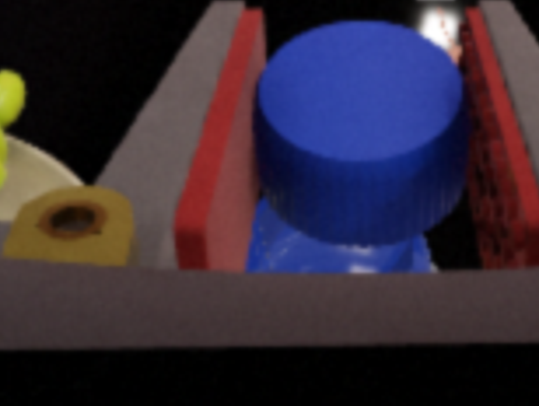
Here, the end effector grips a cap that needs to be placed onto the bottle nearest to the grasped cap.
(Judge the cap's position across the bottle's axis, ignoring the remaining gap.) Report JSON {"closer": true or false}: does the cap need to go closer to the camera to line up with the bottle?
{"closer": true}
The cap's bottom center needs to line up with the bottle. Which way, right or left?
left
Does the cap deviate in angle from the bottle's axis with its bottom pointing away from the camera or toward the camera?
toward
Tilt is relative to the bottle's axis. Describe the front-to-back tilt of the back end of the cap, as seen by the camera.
Leaning away from the camera
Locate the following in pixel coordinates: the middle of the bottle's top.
(329, 226)
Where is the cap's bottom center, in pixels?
(362, 164)
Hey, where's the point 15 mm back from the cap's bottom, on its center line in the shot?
(360, 90)
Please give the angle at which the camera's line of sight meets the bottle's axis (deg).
26 deg
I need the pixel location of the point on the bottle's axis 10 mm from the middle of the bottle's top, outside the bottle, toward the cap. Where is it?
(325, 196)
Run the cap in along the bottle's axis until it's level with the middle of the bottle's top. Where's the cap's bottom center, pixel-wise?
(364, 197)
